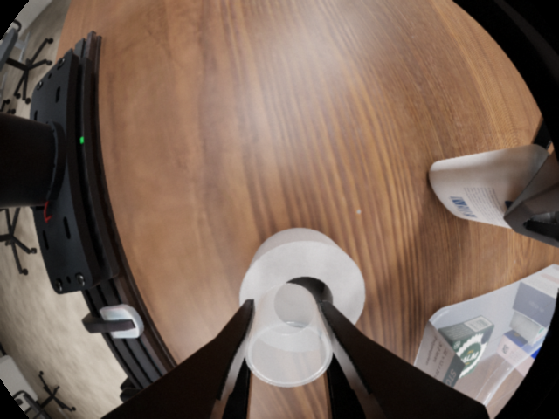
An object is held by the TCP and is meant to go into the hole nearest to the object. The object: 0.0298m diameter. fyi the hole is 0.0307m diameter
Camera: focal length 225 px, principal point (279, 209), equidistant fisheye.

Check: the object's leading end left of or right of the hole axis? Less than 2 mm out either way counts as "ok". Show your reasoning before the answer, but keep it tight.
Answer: Leading end at (287, 310), hole at (303, 303)
Gap along the axis ≈ 3.7 mm
Pushed straight in, it lands at (286, 306)
Its miss has a component of 17.1 px left
Scale that way ≈ 1.94 px/mm
Offset = 17.1 / 1.94 = 8.8 mm
So: left
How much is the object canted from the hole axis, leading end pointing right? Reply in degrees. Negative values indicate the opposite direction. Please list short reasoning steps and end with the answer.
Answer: Leading end at (287, 310)
30 mm back along its center line: (288, 340)
If it were straight, that would be at (288, 346)
The difference has a component of 0.9 px right
At about 2.63 px/mm, that's 0.9 / 2.63 = 0.3 mm
Its rear end leans asin(0.3 / 30) = 1° that way, so its leading end points left
So: -1
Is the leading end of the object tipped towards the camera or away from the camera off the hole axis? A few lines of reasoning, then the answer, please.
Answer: If it were straight, the object would be seen about 30° from end-on
It's seen about 24° from end-on
Its rear end leans 30 - 24 = 6° towards the camera, so its leading end points away from the camera
So: away
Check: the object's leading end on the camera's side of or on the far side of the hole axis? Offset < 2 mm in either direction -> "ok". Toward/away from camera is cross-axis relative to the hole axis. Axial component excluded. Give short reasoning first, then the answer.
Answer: Leading end at (287, 310), hole at (303, 303)
Gap along the axis ≈ 3.7 mm
Pushed straight in, it lands at (286, 306)
Its miss has a component of 1.3 px away from the camera
Scale that way ≈ 1.65 px/mm
Offset = 1.3 / 1.65 = 0.8 mm
So: ok
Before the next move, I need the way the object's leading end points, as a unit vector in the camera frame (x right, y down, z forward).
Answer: [0.02, 0.03, 1.00]
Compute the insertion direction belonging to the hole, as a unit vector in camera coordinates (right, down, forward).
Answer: [0.02, -0.07, 1.00]
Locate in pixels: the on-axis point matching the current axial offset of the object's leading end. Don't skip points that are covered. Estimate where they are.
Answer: (304, 307)
